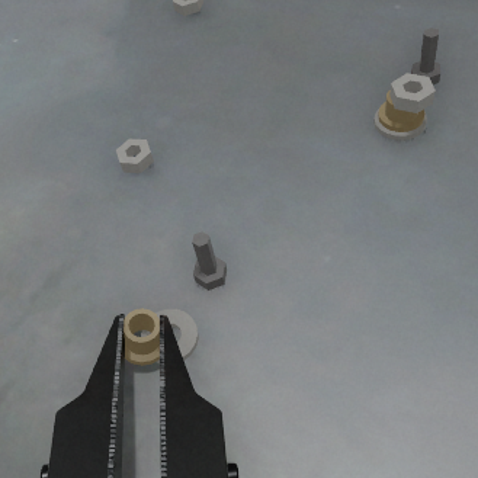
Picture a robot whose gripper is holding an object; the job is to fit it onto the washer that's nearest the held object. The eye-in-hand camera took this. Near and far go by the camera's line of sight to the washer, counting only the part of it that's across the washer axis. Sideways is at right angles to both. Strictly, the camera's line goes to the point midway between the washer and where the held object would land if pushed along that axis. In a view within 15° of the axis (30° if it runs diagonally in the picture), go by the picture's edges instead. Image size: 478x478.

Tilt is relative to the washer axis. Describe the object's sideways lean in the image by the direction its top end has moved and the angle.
Right, 11°
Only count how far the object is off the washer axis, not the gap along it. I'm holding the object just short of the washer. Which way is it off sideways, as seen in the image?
Left.
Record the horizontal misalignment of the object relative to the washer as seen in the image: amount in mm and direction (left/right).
7.1 mm left
